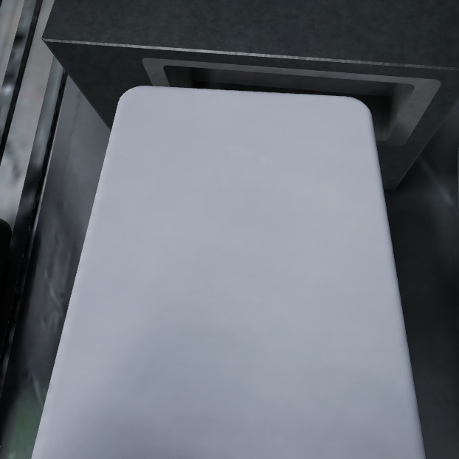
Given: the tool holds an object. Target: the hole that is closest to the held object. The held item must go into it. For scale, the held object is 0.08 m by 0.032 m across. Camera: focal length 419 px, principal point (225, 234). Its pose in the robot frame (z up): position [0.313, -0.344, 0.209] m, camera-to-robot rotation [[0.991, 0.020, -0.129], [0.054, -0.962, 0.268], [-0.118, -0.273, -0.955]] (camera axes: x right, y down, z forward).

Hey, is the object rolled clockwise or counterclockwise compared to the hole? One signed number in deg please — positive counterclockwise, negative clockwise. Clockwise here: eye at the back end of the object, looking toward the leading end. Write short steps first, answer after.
Across its leading end, its midline runs from (139, 118) to (346, 129)
Matched to the hole, that would run from (142, 126) to (348, 120)
So it's rolled about 6° clockwise
Final answer: -6

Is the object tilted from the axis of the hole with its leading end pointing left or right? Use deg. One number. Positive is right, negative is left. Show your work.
Leading end at (242, 123)
50 mm back along its center line: (237, 249)
If it were straight, that would be at (217, 260)
The difference has a component of 19.0 px right
At about 3.22 px/mm, that's 19.0 / 3.22 = 5.9 mm
Its back end leans asin(5.9 / 50) = 7° that way, so its leading end points left
Final answer: -7

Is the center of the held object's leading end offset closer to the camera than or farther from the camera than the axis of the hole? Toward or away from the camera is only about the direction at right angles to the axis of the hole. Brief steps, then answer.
Leading end at (242, 123), hole at (282, 105)
Gap along the axis ≈ 14.8 mm
Pushed straight in, it lands at (249, 87)
Its miss has a component of 12.7 px closer to the camera
Scale that way ≈ 1.56 px/mm
Offset = 12.7 / 1.56 = 8.1 mm
Final answer: closer

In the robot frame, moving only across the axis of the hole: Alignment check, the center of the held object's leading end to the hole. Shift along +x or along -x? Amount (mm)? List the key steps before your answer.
Move right ≈ 13.0 mm, along [0.98, -0.12, -0.13]
Move farther from the camera ≈ 8.1 mm, along [-0.12, 0.02, -0.99]
x: 13.0 × 0.98 + 8.1 × -0.12 = 11.8 mm
Final answer: +x, 11.8 mm

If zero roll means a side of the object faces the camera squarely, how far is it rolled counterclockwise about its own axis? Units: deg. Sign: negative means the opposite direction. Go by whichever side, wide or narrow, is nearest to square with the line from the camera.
-1

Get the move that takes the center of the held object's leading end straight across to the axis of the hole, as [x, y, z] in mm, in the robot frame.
[11.8, -1.5, -9.7]

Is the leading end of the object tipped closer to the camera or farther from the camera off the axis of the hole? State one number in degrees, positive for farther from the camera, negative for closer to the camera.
14

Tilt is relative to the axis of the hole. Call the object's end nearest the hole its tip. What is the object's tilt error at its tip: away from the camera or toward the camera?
The tip is off by 14° away from the camera.

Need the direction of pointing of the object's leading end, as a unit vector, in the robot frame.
[-0.03, 0.97, -0.23]

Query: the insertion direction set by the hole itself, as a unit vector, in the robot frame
[0.12, 0.99, 0.00]

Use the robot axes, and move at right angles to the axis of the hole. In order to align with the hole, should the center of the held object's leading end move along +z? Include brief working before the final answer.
Move right ≈ 13.0 mm, along [0.98, -0.12, -0.13]
Move farther from the camera ≈ 8.1 mm, along [-0.12, 0.02, -0.99]
z: 13.0 × -0.13 + 8.1 × -0.99 = -9.7 mm
Final answer: no

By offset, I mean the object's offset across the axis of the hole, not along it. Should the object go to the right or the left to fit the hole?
It should go to the right.

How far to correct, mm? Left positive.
-13.0 mm
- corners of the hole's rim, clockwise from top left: (161, 64), (416, 84), (387, 141), (184, 121)
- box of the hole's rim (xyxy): [161, 64, 416, 141]
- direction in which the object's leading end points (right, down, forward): [0.05, -0.87, 0.48]
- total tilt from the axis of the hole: 16°
